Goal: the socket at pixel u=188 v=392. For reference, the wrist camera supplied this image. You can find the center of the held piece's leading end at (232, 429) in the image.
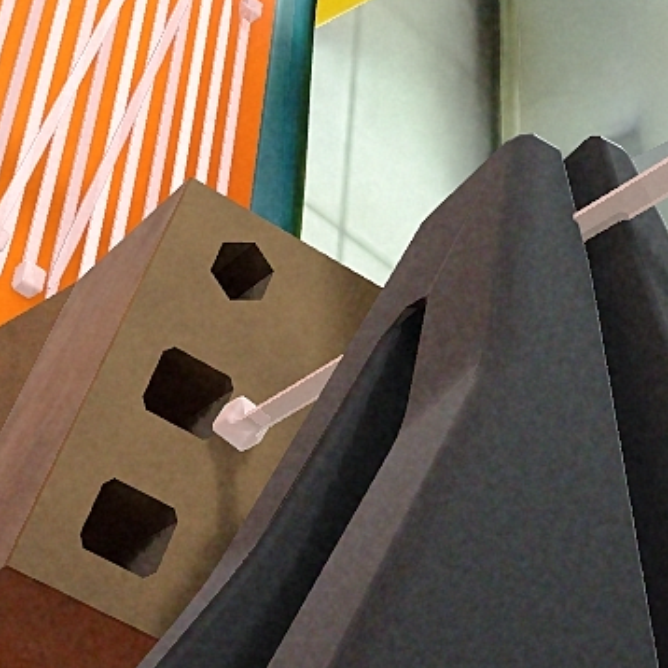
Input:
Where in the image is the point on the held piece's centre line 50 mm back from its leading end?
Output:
(501, 267)
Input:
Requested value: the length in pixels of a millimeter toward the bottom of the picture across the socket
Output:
10.1
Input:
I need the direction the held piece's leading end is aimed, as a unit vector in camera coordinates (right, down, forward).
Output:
[-0.50, 0.38, 0.78]
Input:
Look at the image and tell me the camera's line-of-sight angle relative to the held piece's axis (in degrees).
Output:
26.6°
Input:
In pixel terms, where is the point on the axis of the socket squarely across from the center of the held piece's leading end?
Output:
(192, 390)
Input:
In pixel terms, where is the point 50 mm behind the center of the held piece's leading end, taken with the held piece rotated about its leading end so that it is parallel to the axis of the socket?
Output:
(507, 267)
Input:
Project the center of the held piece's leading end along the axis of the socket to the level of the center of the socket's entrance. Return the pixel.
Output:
(228, 431)
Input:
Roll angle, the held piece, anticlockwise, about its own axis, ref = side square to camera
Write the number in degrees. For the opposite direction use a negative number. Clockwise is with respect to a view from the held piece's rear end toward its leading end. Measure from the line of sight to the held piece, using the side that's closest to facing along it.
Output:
24.7
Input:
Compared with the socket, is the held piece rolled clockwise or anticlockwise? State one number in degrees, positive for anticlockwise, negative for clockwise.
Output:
-9.5
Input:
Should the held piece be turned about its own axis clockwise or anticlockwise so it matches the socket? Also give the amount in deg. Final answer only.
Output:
Anticlockwise, 9.5°
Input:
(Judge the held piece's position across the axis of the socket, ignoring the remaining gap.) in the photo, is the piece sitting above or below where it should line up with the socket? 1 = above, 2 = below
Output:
2
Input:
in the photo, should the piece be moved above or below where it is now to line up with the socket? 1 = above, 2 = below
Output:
1
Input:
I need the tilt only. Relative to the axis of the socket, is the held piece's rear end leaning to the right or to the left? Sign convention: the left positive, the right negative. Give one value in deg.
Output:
0.5
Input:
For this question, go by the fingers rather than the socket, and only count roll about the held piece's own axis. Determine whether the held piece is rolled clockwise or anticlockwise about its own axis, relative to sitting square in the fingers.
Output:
Clockwise
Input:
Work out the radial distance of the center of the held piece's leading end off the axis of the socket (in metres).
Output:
0.005 m
